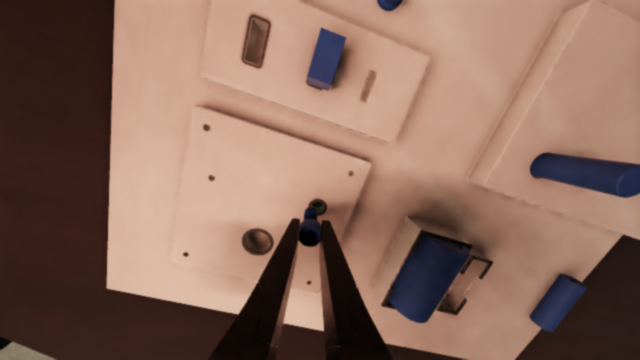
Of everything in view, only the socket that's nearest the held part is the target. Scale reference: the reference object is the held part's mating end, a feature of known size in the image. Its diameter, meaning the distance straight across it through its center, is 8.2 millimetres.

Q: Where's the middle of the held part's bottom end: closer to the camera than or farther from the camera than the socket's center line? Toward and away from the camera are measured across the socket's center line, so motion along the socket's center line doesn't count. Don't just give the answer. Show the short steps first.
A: Leading end at x=310, y=212, socket at x=317, y=207
Gap along the axis ≈ 2.7 mm
Pushed straight in, it lands at x=310, y=210
Its miss has a component of 3.1 px farther from the camera
Scale that way ≈ 1.36 px/mm
Offset = 3.1 / 1.36 = 2.3 mm
=> farther
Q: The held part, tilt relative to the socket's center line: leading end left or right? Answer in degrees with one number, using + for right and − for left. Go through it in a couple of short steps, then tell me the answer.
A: Leading end at x=310, y=212
20 mm back along its center line: x=310, y=228
If it were straight, that would be at x=310, y=228
The difference has a component of 0.1 px right
At about 1.8 px/mm, that's 0.1 / 1.8 = 0.1 mm
Its tail end leans asin(0.1 / 20) = 0° that way
=> 0
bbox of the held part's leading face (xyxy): [304, 207, 316, 218]
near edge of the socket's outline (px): x=317, y=201
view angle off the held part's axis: 26°
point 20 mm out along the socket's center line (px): x=318, y=222
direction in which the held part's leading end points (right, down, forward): [-0.04, -0.29, 0.96]
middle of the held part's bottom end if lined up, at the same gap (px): x=317, y=209
